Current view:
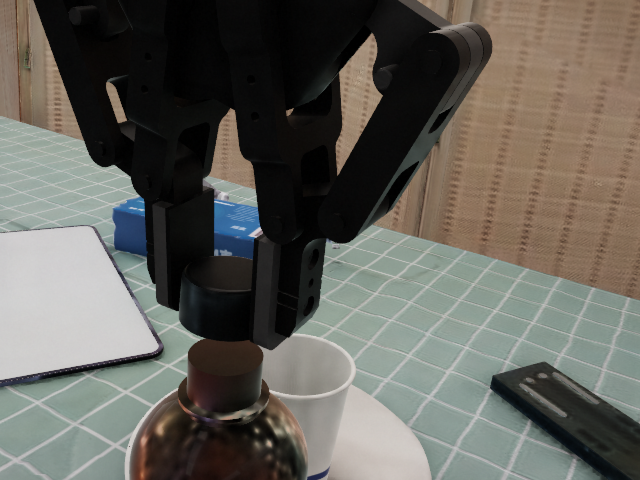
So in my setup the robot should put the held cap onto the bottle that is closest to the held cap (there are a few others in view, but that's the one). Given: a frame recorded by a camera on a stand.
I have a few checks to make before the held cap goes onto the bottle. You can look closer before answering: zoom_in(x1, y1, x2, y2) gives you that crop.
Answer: zoom_in(150, 250, 300, 400)
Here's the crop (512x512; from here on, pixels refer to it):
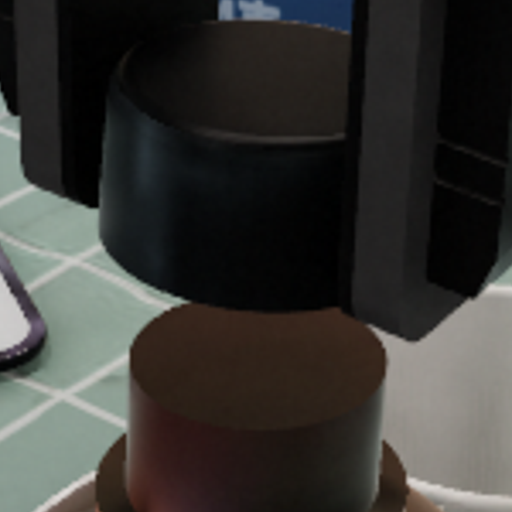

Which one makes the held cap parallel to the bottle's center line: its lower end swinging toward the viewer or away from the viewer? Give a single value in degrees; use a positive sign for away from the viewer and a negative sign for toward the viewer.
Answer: +1

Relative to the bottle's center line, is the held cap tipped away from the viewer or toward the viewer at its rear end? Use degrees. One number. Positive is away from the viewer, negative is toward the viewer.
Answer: +1

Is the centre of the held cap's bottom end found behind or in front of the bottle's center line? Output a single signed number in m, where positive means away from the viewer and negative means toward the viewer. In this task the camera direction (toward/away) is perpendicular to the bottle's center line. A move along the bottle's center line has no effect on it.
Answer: -0.0002

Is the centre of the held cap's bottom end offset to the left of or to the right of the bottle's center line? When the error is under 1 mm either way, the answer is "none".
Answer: none

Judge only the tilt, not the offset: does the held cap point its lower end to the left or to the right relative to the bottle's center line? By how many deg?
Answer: left, 2°

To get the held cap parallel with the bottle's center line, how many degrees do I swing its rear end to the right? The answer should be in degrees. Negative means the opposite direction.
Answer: -2
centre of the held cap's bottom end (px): (261, 233)
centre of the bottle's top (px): (259, 357)
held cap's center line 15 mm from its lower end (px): (274, 90)
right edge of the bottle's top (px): (388, 360)
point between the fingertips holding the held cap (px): (274, 164)
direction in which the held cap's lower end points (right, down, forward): [-0.13, 0.93, 0.35]
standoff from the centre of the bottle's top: 0.0138 m
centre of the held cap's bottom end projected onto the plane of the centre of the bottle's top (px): (255, 358)
